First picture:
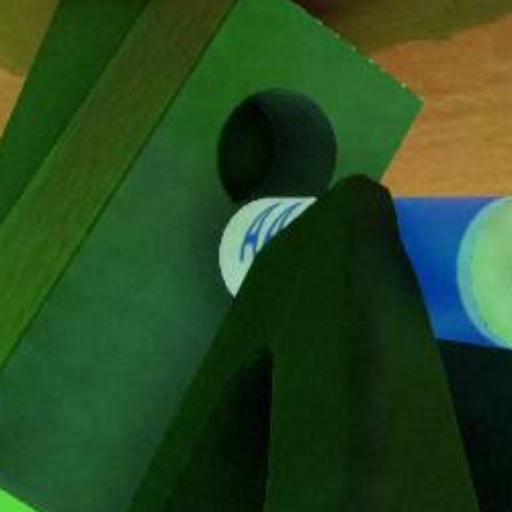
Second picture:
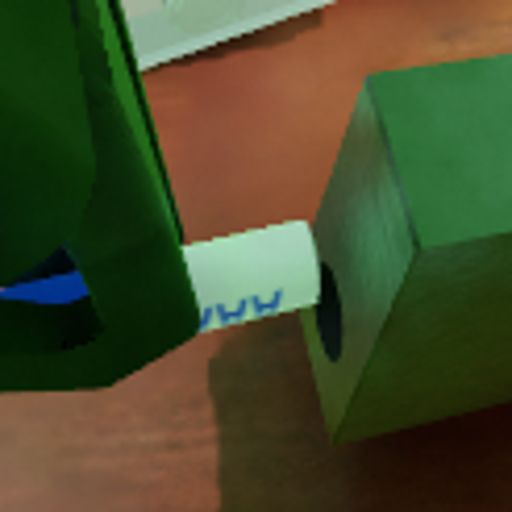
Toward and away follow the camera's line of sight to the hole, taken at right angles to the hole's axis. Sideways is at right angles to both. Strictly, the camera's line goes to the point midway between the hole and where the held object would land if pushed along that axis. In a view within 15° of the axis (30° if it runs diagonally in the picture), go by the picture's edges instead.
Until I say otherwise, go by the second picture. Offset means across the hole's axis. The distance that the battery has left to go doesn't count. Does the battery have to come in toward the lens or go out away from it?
out

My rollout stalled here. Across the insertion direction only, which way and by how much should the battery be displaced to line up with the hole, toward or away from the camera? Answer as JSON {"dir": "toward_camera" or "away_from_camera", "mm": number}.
{"dir": "away_from_camera", "mm": 6.7}

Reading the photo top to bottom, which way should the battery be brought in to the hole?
Toward the bottom

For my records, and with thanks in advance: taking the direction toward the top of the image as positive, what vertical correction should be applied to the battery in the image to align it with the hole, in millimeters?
-6.5 mm

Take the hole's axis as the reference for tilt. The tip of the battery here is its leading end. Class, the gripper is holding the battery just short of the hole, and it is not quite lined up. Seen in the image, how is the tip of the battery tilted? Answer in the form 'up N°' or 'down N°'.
up 2°

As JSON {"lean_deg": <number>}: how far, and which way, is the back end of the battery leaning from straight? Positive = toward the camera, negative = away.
{"lean_deg": -5}

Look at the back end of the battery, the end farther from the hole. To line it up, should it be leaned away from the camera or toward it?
Toward it
